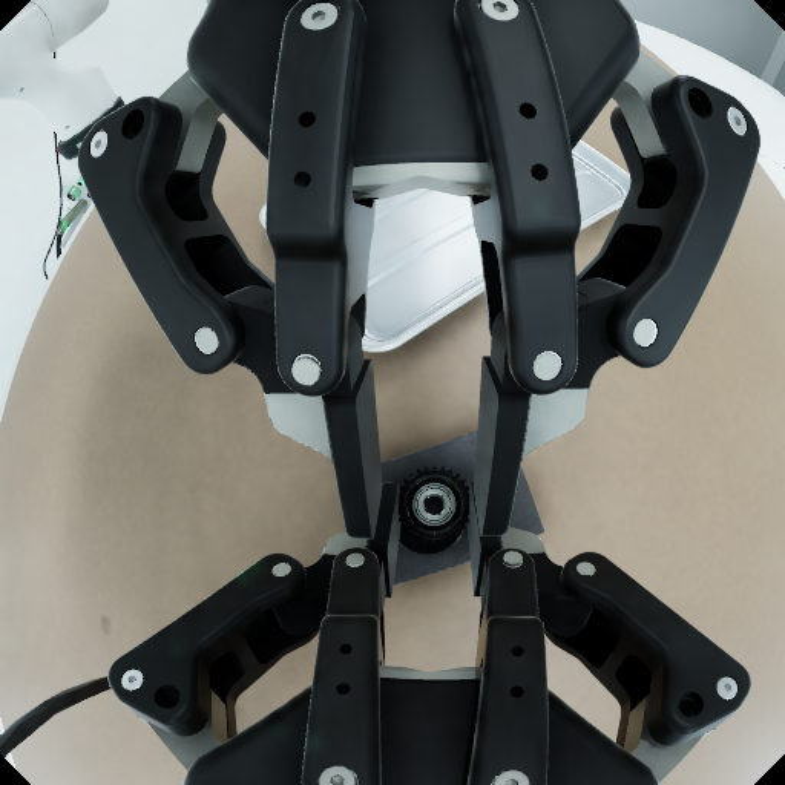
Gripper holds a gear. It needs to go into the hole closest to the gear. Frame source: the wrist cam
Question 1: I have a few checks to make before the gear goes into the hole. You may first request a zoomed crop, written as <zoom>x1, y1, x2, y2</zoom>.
<zoom>370, 430, 530, 590</zoom>
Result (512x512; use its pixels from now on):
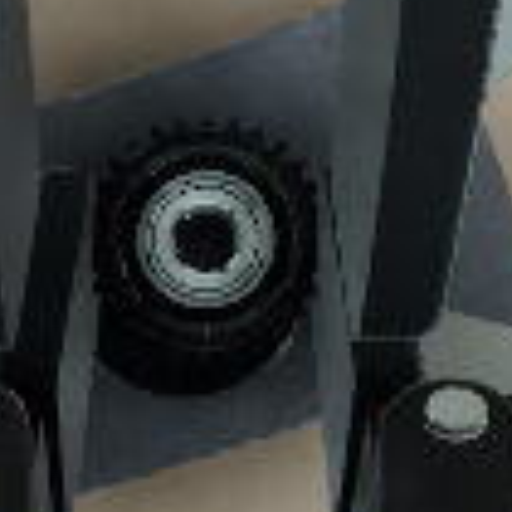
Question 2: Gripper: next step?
Move the gear 2.6 mm to the left and 5.0 mm toward the bottom of the picture. Then slide it straight in.
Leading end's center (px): (205, 242)
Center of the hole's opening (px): (184, 283)
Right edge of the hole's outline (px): (307, 279)
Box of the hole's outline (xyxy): [63, 163, 306, 402]
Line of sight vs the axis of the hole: 0°
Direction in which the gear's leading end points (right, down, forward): [0.11, 0.33, 0.94]
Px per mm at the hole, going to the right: 8.2
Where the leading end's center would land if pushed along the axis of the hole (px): (205, 242)
